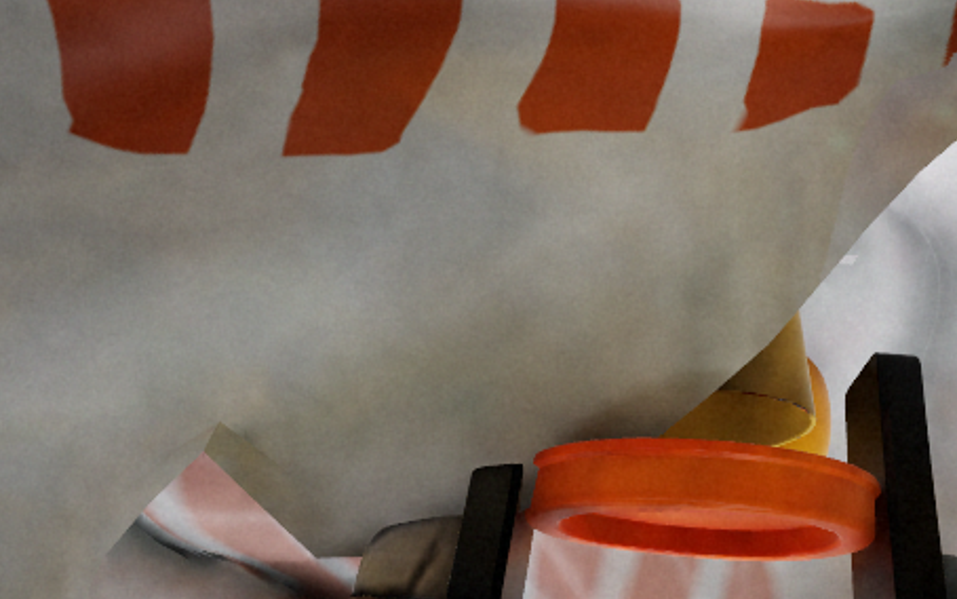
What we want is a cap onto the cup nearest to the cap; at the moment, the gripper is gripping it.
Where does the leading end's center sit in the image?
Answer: (701, 480)

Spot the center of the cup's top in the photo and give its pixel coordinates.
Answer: (686, 428)

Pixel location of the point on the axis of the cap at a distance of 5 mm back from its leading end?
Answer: (700, 516)

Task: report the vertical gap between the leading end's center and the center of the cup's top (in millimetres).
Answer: 12.3 mm

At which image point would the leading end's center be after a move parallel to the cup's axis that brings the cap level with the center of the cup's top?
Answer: (698, 398)

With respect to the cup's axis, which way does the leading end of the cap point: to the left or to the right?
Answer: Right

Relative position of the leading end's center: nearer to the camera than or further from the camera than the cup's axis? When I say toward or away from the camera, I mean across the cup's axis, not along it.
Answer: Nearer
